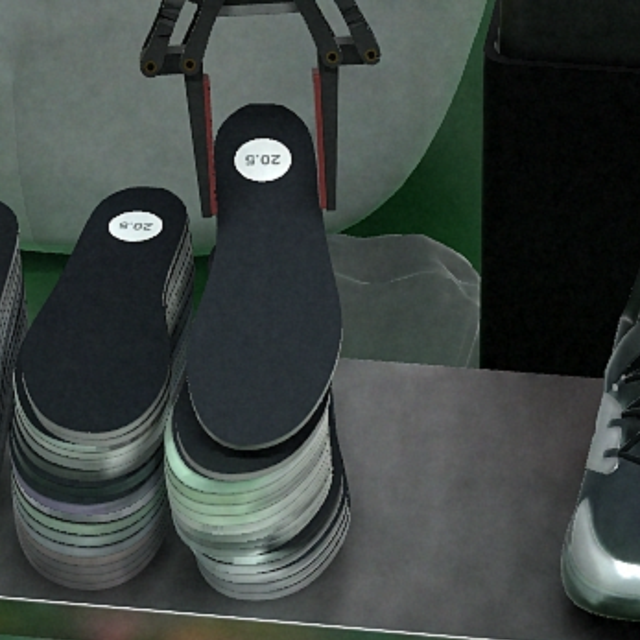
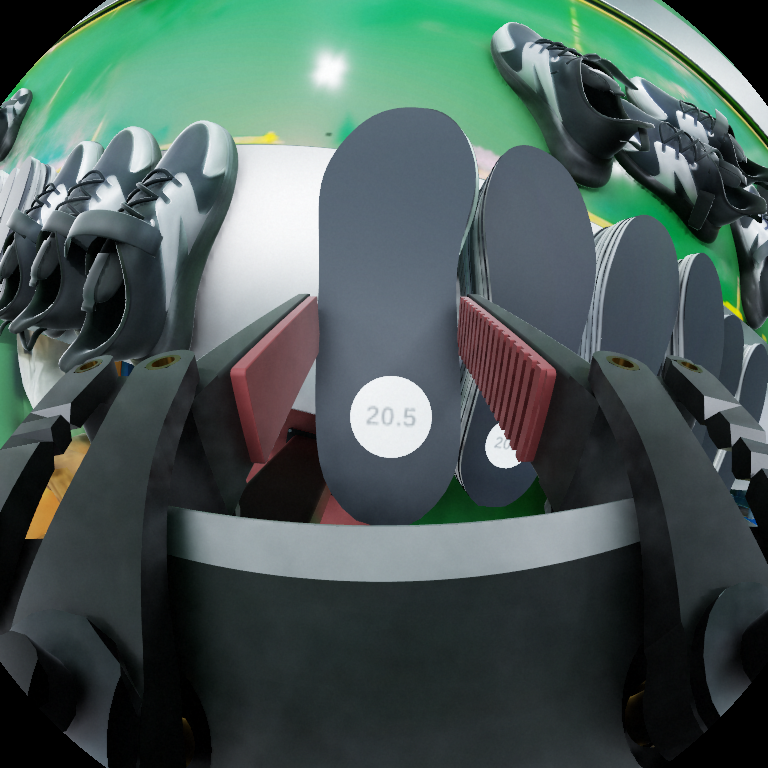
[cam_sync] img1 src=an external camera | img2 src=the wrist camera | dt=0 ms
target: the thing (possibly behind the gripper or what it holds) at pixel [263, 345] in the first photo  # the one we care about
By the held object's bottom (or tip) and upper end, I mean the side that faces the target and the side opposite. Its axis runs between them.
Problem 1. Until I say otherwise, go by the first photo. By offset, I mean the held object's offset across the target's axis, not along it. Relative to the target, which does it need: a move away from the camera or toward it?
toward
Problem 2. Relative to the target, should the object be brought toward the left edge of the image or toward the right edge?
It should be brought toward the left edge.
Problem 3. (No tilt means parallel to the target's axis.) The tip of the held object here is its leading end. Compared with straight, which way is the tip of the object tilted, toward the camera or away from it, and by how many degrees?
Away from the camera, 18°
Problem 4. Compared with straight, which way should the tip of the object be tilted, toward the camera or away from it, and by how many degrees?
Toward the camera, 18°
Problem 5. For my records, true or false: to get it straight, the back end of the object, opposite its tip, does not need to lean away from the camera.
False
